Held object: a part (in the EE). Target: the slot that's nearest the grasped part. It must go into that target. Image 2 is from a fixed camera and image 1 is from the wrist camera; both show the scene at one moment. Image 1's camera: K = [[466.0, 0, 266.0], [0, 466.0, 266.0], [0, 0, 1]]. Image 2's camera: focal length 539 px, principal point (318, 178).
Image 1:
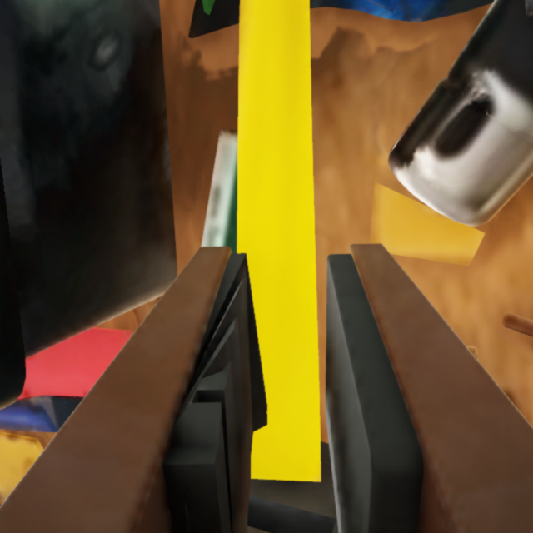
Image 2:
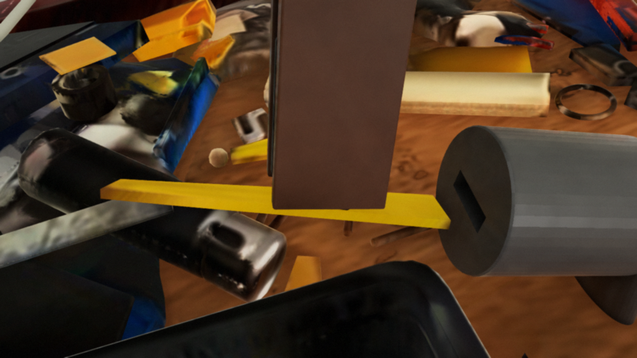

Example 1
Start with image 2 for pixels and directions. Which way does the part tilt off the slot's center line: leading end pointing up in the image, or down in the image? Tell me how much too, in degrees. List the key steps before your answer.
Leading end at (440, 211)
50 mm back along its center line: (249, 198)
If it were straight, that would be at (250, 206)
The difference has a component of 8.5 px up in the image
At about 4.08 px/mm, that's 8.5 / 4.08 = 2.1 mm
Its tail end leans asin(2.1 / 50) = 2° that way, so its leading end points down in the image
=> Down, 2 deg
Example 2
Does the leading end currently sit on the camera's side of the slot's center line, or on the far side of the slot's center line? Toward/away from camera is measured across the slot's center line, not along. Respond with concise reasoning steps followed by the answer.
Image 2: leading end at (440, 211), slot at (468, 200)
Image 1: leading end at (277, 474), slot at (281, 519)
Let g be the gap along the axis, d the offset away from image 2's camera, and s the offset downward in image 2
s ≈ 3.1 mm
In image 2 it looks 7.1 mm out along the axis: 0.87 g + 0.49 d - 0.01 s = 7.1
In image 1 it looks 0.4 mm across the axis (right is positive): 0.95 d - 0.3 s = 0.4
Solving: g = 7.4 mm, d = 1.4 mm
=> Far side
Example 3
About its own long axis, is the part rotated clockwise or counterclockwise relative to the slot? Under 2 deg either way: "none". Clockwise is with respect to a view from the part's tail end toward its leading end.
Counterclockwise
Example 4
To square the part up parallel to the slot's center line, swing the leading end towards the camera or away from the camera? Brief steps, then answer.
If it were straight, the part would be seen about 63° from end-on
It's seen about 68° from end-on
Its tail end leans 68 - 63 = 5° away from the camera, so its leading end points towards the camera
=> Away
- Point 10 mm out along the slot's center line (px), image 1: (276, 479)
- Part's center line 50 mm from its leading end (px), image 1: (277, 204)
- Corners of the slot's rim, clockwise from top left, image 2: (460, 169), (486, 217), (477, 233), (453, 185)
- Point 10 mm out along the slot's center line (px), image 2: (433, 199)
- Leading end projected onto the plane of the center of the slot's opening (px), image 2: (465, 211)
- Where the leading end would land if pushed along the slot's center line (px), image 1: (281, 502)
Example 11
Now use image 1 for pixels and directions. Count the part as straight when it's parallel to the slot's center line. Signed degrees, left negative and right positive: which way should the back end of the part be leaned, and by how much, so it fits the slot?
-5°
